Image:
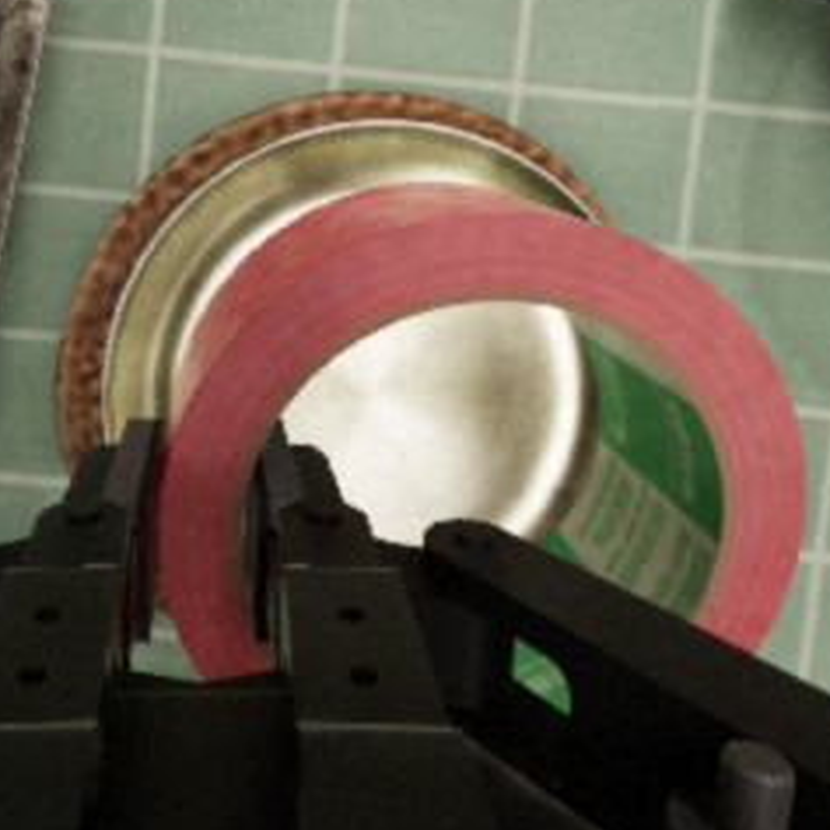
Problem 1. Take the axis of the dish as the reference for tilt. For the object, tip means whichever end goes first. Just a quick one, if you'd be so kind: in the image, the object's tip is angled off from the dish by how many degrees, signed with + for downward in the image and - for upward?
-10°
